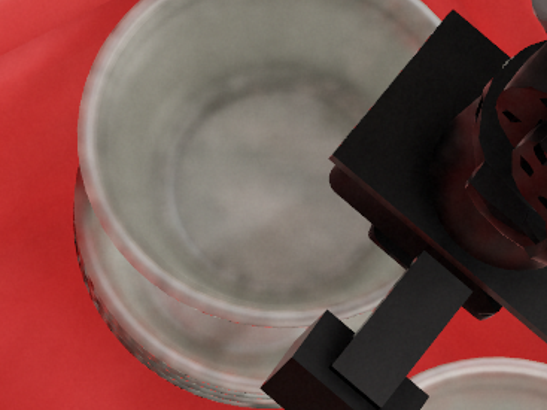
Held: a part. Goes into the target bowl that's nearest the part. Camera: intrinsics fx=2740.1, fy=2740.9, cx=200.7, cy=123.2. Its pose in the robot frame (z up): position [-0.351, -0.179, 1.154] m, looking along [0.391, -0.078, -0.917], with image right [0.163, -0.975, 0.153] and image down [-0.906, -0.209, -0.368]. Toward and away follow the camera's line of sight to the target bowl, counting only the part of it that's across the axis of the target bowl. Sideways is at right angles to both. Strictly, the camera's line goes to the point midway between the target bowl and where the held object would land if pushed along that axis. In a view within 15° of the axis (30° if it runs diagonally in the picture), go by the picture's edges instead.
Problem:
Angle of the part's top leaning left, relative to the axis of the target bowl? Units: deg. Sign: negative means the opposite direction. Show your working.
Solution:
Bottom at [277, 187]
50 mm back along its center line: [281, 137]
If it were straight, that would be at [302, 139]
The difference has a component of 19.6 px left
At about 2.76 px/mm, that's 19.6 / 2.76 = 7.1 mm
Its top leans asin(7.1 / 50) = 8° that way, so its bottom points right
Answer: 8
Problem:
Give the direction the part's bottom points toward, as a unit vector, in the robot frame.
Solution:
[0.01, -0.15, -0.99]
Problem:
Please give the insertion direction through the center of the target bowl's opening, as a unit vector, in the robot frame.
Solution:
[0.00, 0.00, -1.00]
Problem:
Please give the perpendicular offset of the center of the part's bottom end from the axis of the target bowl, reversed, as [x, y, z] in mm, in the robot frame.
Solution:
[0.1, 1.1, 0.0]
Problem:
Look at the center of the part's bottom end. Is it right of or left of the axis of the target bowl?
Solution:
right
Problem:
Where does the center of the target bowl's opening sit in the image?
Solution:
[262, 211]
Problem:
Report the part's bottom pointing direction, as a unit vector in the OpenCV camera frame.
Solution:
[0.00, 0.39, 0.92]
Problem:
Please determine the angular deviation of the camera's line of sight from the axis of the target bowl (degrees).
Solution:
22°
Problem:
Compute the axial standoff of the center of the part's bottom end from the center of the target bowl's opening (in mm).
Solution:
27.6 mm
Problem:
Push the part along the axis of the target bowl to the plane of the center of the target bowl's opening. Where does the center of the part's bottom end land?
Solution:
[265, 211]
